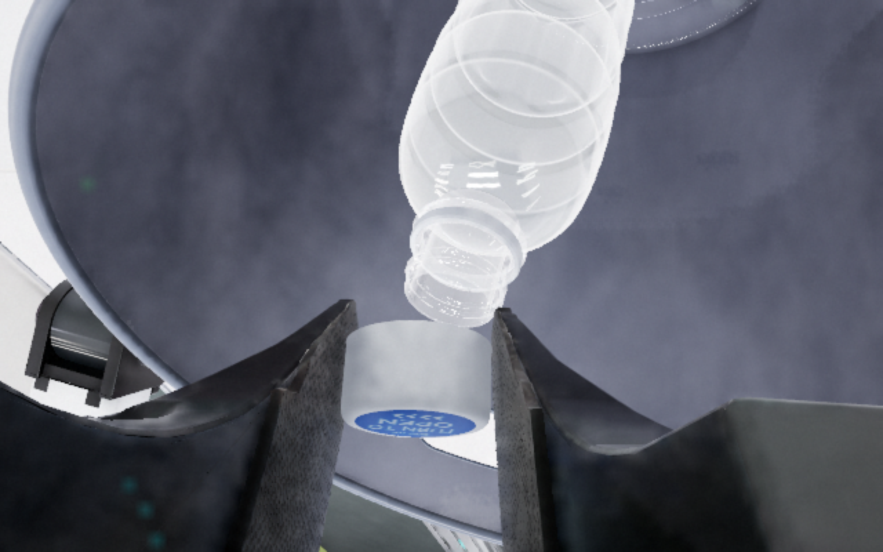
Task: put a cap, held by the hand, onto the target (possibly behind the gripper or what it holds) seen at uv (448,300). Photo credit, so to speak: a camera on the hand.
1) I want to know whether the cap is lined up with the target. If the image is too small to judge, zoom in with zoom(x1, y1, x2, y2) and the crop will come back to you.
zoom(240, 100, 610, 470)
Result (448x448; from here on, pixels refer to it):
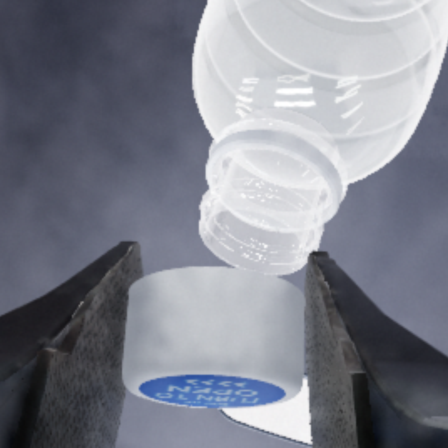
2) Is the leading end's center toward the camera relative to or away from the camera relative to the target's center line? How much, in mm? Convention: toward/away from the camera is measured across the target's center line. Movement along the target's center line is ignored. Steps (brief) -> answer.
Leading end at (216, 298), target at (253, 243)
Gap along the axis ≈ 25.6 mm
Pushed straight on, it lands at (254, 190)
Its miss has a component of 50.3 px toward the camera
Scale that way ≈ 2.84 px/mm
Offset = 50.3 / 2.84 = 17.7 mm
Answer: Toward, 17.7 mm
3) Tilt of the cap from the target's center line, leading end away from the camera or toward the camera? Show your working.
If it were straight, the cap would be seen about 61° from end-on
It's seen about 71° from end-on
Its tail end leans 71 - 61 = 10° away from the camera, so its leading end points toward the camera
Answer: Toward
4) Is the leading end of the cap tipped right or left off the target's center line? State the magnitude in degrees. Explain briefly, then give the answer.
Leading end at (216, 298)
10 mm back along its center line: (214, 354)
If it were straight, that would be at (199, 348)
The difference has a component of 15.8 px right
At about 5.91 px/mm, that's 15.8 / 5.91 = 2.7 mm
Its tail end leans asin(2.7 / 10) = 16° that way, so its leading end points left
Answer: Left, 16°
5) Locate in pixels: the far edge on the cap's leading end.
(205, 324)
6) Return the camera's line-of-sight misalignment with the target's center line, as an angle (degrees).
56°
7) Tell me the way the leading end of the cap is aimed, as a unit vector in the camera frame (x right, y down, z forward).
[0.03, -0.90, 0.44]
